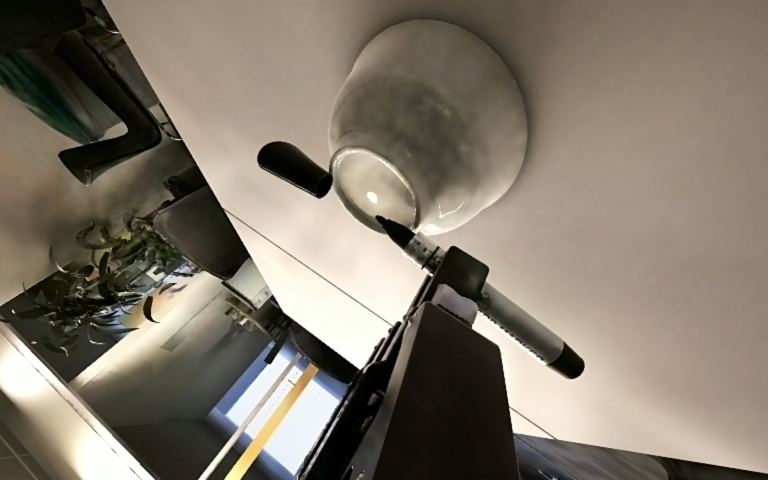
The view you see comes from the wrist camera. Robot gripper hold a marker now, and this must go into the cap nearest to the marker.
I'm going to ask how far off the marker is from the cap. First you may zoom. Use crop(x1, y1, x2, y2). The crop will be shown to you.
crop(300, 140, 450, 290)
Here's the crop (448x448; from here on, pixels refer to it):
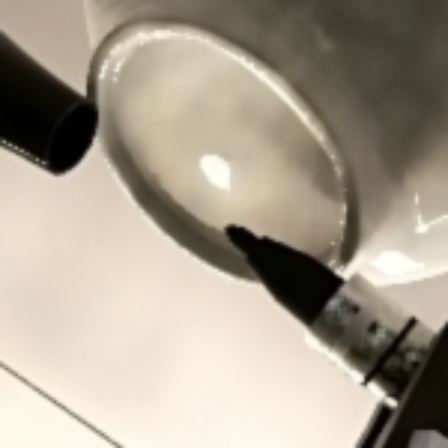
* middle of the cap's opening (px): (72, 137)
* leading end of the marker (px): (225, 226)
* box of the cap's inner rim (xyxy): [49, 104, 95, 170]
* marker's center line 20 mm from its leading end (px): (312, 293)
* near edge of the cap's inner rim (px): (56, 128)
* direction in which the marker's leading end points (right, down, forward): [-0.78, -0.61, 0.16]
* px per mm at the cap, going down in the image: 5.4
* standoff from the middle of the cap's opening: 33 mm
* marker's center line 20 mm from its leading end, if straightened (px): (320, 280)
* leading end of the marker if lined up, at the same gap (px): (222, 222)
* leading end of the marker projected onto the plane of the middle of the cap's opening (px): (79, 143)
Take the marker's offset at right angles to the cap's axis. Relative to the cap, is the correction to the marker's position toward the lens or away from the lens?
Toward the lens
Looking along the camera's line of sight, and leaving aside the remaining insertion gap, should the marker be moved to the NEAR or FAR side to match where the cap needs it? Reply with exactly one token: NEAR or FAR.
NEAR
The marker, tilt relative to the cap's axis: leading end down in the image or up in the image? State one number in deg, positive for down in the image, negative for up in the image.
-8
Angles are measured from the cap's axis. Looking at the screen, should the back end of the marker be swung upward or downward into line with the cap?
upward
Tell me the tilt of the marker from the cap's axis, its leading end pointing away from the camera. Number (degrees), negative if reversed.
-2
